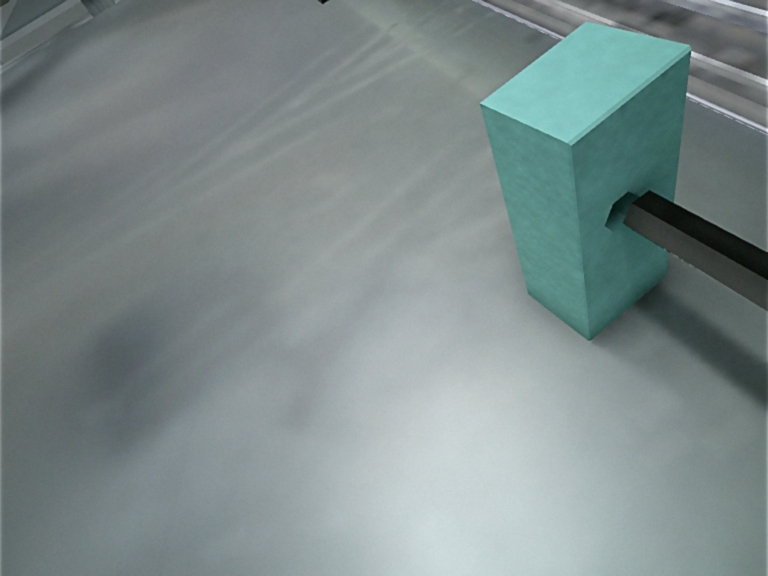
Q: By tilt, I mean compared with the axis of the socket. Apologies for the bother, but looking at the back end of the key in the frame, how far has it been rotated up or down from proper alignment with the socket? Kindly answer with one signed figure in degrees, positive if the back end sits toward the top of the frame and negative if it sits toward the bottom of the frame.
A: -2.4°
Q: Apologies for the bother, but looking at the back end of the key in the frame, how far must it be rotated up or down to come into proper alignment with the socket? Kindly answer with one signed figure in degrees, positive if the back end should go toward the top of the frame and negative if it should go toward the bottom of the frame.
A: +2.4°
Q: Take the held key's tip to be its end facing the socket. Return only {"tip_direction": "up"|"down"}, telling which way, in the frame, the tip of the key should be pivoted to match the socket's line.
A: {"tip_direction": "down"}
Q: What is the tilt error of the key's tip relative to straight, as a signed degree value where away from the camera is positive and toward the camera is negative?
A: +2.5°
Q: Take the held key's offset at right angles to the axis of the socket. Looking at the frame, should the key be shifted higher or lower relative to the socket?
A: Lower
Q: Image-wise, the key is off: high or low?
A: High
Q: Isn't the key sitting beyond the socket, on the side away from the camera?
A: Yes
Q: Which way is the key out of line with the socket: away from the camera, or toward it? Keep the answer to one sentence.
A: It is out of line away from the camera.
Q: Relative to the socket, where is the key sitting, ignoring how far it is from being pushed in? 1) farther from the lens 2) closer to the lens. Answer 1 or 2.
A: 1
